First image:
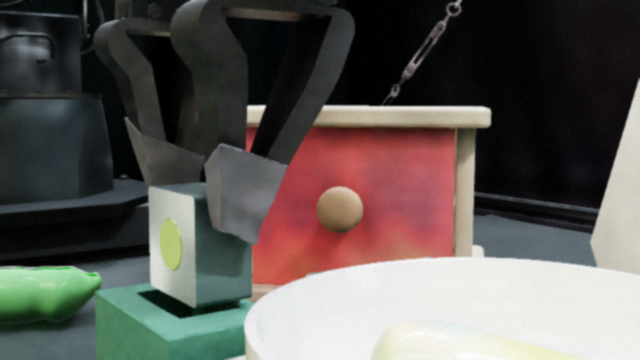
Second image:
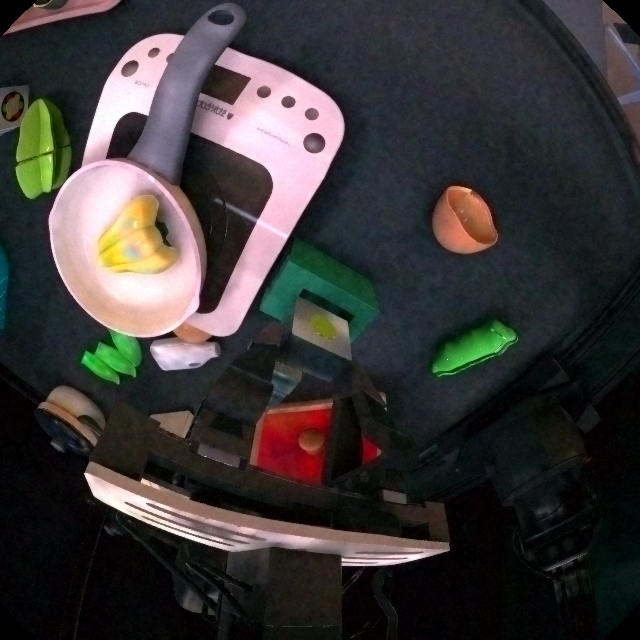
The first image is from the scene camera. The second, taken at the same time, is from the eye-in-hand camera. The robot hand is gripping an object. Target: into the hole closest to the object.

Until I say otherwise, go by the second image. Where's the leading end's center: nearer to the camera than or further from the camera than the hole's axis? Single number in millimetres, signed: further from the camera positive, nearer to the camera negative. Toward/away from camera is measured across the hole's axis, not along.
2.6

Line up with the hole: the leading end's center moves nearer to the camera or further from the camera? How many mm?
nearer, 2.6 mm

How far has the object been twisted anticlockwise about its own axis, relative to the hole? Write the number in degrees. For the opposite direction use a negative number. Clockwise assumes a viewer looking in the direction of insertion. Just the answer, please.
1

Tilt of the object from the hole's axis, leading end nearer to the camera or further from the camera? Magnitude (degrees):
0°

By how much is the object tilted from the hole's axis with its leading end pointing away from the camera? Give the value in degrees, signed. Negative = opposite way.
0

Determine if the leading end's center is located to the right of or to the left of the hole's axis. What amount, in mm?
left, 4.0 mm

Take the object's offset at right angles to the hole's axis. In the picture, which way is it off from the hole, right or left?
left

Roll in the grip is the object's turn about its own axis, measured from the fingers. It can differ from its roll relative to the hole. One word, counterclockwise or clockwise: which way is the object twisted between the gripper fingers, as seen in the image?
counterclockwise

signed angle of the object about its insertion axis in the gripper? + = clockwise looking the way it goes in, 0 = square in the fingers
-2°
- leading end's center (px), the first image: (199, 292)
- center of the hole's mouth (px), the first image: (186, 299)
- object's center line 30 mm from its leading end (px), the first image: (198, 209)
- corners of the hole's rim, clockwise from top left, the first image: (134, 292), (192, 283), (242, 307), (179, 319)
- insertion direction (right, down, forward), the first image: [0.00, 0.99, 0.11]
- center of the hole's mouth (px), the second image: (320, 314)
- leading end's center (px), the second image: (314, 320)
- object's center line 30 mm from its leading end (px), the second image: (313, 351)
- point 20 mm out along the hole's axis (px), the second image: (320, 334)
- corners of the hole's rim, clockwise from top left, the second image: (303, 287), (355, 315), (335, 338), (286, 314)
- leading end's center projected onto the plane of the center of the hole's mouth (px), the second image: (314, 317)
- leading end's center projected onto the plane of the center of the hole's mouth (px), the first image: (199, 299)
